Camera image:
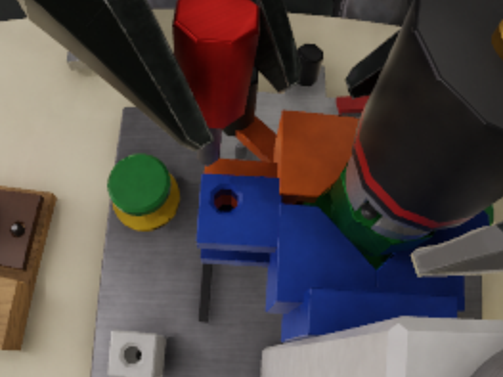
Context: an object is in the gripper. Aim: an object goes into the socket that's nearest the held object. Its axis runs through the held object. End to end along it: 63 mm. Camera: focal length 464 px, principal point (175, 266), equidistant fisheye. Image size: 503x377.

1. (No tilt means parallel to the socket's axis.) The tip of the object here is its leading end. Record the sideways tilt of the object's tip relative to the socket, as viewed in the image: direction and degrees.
Left, 4°
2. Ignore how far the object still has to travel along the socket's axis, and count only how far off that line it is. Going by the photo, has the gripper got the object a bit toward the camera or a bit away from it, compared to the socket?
A bit away from the camera, 9.0 mm.
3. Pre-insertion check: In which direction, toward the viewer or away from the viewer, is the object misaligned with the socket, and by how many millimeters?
Away from the viewer, 9.0 mm
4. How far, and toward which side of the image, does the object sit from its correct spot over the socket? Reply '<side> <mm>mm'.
left 4.9mm
